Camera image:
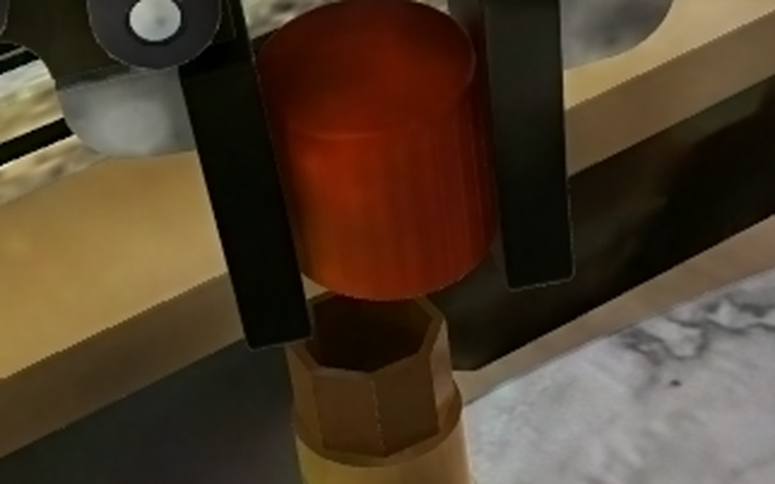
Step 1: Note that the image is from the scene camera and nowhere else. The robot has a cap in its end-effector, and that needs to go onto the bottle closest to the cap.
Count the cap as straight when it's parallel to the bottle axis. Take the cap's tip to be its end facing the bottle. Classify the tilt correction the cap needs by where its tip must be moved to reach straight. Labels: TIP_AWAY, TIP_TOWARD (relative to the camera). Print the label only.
TIP_TOWARD
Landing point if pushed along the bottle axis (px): [405, 355]
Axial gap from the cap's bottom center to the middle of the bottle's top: 18.6 mm

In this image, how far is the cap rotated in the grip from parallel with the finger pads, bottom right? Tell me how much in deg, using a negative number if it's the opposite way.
-1
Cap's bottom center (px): [386, 221]
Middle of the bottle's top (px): [362, 327]
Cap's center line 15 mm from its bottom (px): [372, 116]

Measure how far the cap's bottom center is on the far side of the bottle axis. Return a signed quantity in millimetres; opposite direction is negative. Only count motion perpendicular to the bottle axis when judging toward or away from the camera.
-5.8

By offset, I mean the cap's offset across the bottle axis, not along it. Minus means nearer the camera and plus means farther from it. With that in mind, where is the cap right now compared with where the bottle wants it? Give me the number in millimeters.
-5.8 mm
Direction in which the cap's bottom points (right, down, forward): [0.17, 0.75, 0.64]
